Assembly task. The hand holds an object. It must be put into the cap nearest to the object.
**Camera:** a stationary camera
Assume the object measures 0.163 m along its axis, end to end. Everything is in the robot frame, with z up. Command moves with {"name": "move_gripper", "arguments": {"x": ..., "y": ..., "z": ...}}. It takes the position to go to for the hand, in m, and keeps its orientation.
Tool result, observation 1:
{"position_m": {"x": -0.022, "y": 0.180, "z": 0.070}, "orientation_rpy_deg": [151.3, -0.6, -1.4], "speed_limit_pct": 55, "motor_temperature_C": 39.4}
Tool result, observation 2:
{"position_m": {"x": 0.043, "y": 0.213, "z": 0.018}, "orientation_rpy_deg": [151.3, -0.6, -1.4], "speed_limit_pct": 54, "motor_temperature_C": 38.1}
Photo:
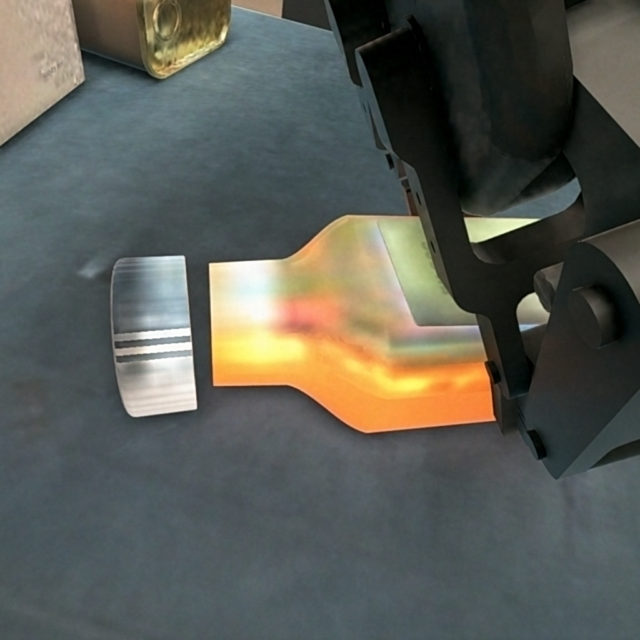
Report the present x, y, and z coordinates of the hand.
{"x": 0.043, "y": 0.213, "z": 0.018}
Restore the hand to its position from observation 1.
{"name": "move_gripper", "arguments": {"x": -0.022, "y": 0.180, "z": 0.070}}
